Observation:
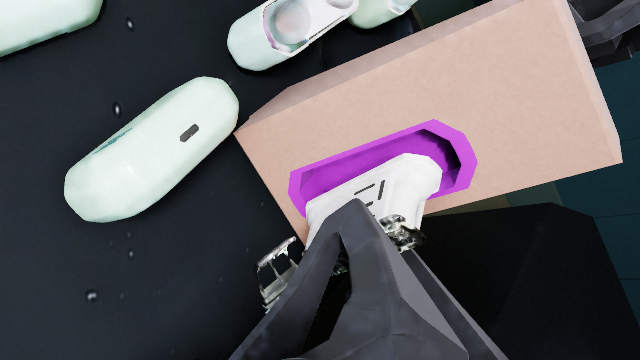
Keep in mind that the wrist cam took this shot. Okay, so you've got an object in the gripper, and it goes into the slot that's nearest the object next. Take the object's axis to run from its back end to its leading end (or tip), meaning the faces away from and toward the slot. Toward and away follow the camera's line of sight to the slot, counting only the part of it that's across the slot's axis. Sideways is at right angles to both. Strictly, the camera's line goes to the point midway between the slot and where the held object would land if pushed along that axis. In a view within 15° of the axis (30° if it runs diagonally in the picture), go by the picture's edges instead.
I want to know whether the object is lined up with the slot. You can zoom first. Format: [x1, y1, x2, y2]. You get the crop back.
[200, 50, 510, 360]
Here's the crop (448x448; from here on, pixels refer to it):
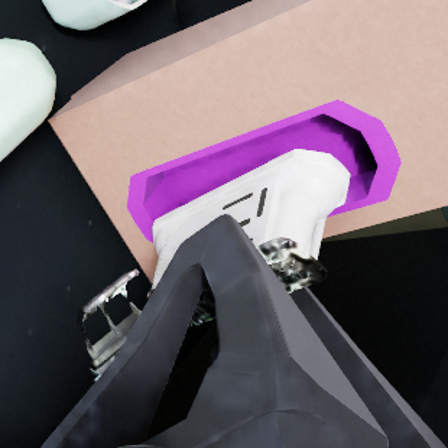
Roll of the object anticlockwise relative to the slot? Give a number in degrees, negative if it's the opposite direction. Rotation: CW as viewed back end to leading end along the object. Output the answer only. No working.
10
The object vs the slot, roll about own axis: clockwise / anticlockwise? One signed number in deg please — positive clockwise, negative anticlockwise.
-10
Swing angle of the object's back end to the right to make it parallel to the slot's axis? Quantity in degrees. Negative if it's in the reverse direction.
-13
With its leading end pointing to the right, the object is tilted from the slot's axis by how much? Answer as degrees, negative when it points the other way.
-13
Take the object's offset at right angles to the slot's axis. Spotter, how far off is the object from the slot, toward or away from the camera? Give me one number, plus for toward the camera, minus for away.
-3.0 mm
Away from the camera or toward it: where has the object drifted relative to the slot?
Away from it
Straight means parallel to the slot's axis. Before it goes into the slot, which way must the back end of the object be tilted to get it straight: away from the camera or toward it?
The back end must be tilted 11° toward the camera.
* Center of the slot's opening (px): (250, 187)
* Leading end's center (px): (244, 207)
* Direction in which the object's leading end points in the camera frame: [0.23, -0.73, 0.65]
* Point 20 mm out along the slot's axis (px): (223, 233)
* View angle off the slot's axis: 36°
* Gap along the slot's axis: 4.2 mm
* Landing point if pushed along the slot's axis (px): (249, 198)
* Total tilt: 17°
